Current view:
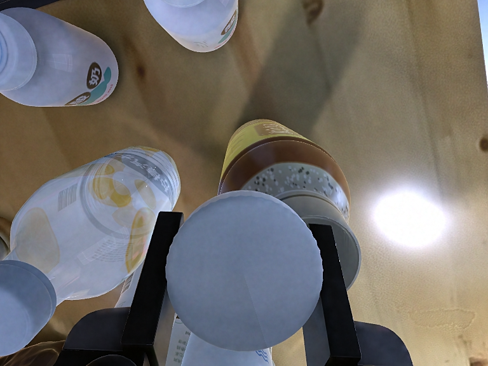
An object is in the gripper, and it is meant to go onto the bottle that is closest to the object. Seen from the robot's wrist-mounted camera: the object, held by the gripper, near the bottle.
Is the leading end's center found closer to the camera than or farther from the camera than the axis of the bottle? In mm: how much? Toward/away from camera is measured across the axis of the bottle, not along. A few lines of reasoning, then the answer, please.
Leading end at (243, 257), bottle at (309, 262)
Gap along the axis ≈ 5.3 mm
Pushed straight on, it lands at (243, 249)
Its miss has a component of 28.0 px closer to the camera
Scale that way ≈ 2.99 px/mm
Offset = 28.0 / 2.99 = 9.4 mm
Final answer: 9.4 mm closer
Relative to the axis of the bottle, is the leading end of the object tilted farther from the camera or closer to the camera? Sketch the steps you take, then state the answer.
If it were straight, the object would be seen about 27° from end-on
It's seen about 16° from end-on
Its tail end leans 27 - 16 = 11° closer to the camera, so its leading end points farther from the camera
Final answer: Farther
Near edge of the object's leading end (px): (226, 192)
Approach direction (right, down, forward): [-0.02, -0.25, 0.97]
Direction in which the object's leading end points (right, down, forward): [-0.01, -0.05, 1.00]
